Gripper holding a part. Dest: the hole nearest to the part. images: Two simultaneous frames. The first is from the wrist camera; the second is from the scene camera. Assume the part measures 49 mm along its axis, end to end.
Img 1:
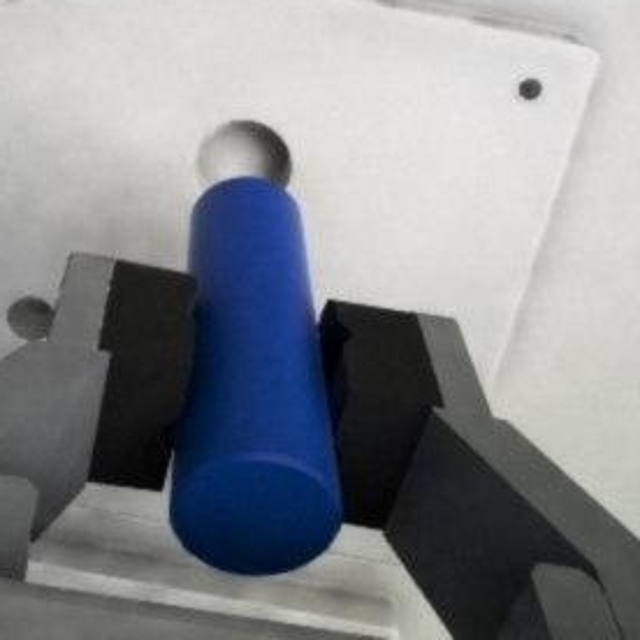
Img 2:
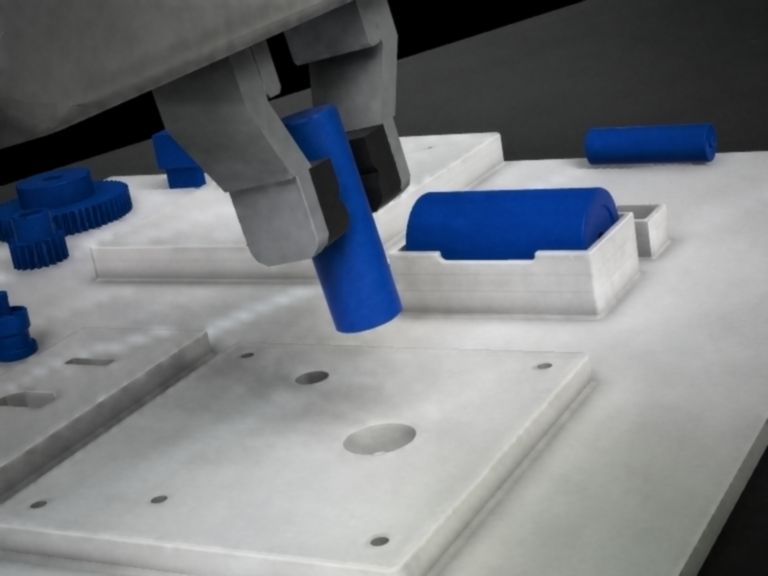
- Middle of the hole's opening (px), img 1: (242, 167)
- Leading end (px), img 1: (245, 223)
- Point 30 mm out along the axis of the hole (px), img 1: (245, 242)
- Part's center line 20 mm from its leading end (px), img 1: (248, 315)
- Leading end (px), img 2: (369, 319)
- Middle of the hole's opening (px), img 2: (379, 437)
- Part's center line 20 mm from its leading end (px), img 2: (342, 238)
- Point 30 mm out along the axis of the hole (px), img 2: (358, 318)
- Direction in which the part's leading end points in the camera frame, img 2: [0.30, 0.92, 0.25]
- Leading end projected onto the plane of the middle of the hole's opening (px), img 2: (390, 437)
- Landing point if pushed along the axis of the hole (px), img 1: (242, 152)

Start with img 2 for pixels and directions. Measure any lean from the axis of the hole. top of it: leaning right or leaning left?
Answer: left

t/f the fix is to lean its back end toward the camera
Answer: true

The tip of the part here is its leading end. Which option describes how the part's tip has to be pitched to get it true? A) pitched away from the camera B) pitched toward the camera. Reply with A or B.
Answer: A

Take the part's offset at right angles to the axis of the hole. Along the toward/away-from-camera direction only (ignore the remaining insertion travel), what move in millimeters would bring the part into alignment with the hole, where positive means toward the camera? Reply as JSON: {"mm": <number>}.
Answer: {"mm": -1.0}

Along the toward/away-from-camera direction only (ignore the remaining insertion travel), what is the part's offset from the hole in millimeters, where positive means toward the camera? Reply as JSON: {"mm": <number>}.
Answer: {"mm": 1.0}

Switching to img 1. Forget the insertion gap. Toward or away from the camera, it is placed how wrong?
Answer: Too much toward the camera

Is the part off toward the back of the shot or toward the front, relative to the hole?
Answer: Toward the front
